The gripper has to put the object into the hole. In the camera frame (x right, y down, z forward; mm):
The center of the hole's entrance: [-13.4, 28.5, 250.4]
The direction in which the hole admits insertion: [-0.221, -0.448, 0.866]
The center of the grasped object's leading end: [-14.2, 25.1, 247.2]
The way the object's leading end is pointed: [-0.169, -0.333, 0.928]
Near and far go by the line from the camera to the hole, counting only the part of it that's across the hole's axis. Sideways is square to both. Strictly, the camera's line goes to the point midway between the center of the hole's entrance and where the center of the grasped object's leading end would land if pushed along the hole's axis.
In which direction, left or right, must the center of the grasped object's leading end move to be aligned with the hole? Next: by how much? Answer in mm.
right, 0.1 mm

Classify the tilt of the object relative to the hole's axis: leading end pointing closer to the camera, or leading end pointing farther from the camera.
farther

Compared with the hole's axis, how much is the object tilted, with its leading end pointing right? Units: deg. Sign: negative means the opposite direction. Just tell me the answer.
+1

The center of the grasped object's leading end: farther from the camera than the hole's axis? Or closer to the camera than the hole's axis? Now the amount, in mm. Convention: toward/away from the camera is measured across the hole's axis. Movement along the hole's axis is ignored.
closer, 4.5 mm
